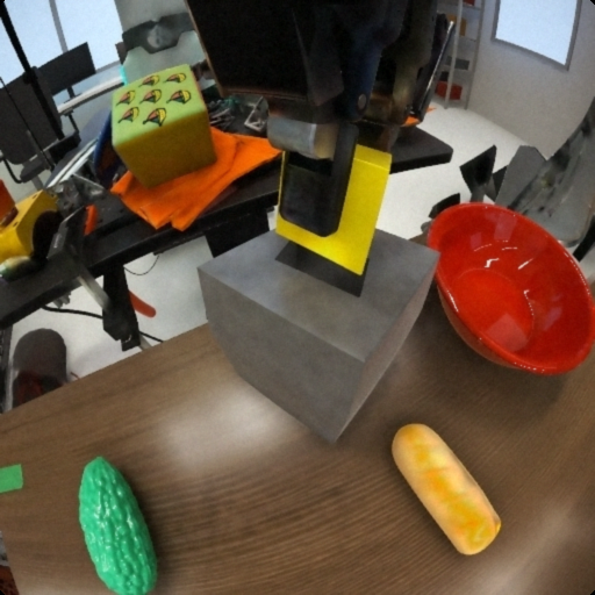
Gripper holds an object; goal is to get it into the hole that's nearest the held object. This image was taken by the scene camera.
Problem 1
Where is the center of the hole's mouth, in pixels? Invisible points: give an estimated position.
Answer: (323, 258)
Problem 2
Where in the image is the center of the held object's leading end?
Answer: (324, 236)
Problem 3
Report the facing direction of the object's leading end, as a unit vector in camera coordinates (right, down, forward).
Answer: [-0.11, 0.75, 0.66]
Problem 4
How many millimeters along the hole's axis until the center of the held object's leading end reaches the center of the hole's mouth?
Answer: 10.5 mm
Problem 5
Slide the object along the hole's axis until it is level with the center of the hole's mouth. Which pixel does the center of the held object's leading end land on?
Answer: (322, 258)
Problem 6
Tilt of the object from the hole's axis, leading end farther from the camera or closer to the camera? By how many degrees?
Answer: Farther, 3°
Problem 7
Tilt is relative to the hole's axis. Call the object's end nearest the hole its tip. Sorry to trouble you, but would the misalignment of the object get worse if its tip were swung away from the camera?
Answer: Yes
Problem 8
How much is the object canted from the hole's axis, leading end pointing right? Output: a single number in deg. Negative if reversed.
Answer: -5
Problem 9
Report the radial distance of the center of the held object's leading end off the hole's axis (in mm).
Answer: 0.4 mm
